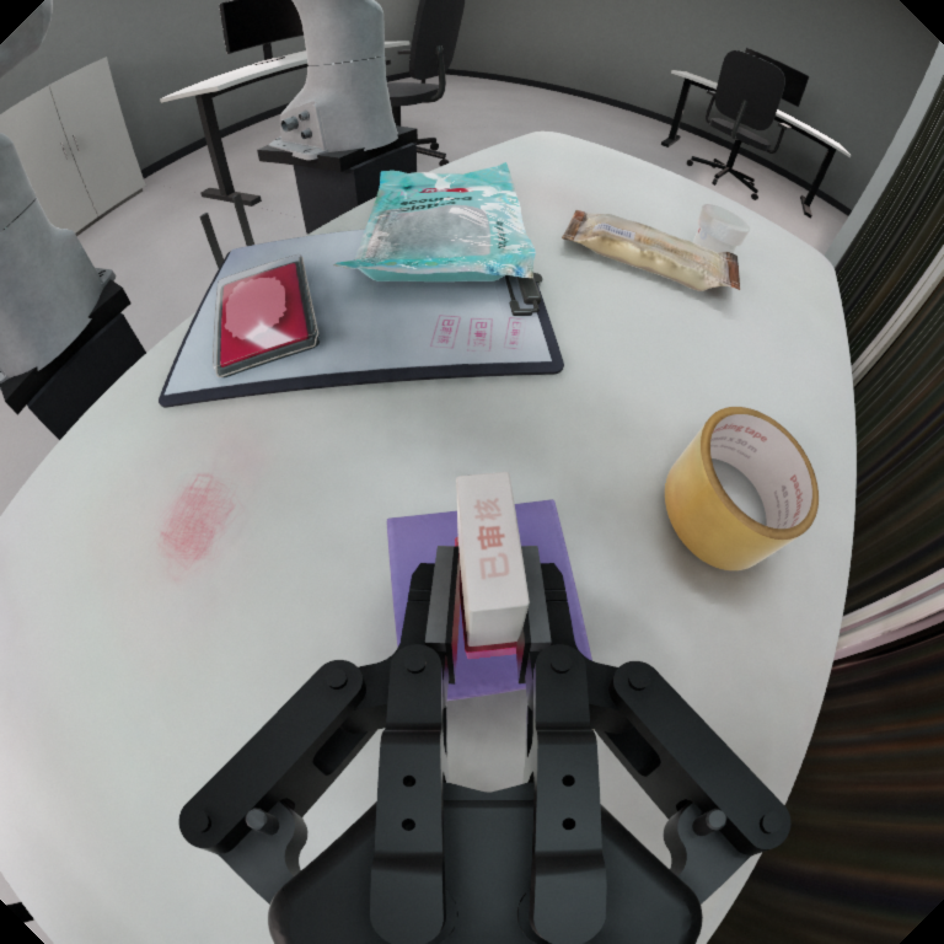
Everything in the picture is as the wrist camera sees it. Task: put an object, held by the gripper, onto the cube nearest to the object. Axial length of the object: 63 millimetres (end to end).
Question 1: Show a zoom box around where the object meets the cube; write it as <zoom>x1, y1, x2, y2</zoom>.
<zoom>280, 360, 720, 800</zoom>
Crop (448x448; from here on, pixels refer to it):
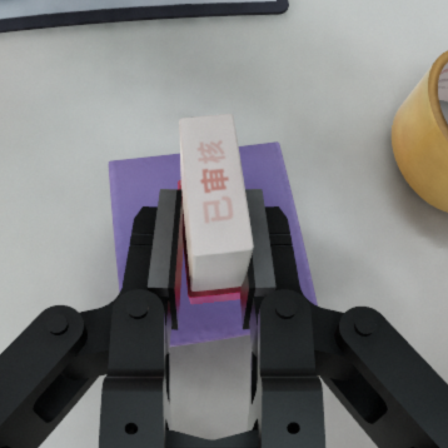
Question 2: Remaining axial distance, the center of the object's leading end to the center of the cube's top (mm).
Hard to tell when looking along the axis: probably 0 to 16 mm. A side view would settle it.
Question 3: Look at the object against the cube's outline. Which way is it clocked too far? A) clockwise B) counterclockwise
A
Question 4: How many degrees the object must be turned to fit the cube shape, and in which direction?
3° counterclockwise
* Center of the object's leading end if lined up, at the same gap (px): (210, 237)
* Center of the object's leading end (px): (210, 248)
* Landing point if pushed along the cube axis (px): (209, 250)
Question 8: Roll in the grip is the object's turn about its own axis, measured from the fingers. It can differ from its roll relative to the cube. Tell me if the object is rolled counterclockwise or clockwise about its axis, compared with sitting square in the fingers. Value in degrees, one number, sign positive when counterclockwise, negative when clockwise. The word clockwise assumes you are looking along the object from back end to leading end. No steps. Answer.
+6
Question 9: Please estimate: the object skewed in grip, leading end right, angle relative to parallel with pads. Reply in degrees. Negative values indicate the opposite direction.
0
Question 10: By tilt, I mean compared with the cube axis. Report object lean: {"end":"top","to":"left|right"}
{"end":"top","to":"left"}
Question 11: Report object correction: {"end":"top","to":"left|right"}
{"end":"top","to":"right"}
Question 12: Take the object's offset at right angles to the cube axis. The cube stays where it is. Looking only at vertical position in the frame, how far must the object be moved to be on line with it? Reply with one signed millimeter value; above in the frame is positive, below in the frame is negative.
+4.0 mm
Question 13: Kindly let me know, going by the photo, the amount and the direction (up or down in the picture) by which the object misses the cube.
Down, 4.0 mm
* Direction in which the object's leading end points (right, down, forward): [0.02, 0.51, 0.86]
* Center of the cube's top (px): (210, 239)
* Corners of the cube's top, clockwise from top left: (107, 159), (279, 140), (321, 318), (125, 350)
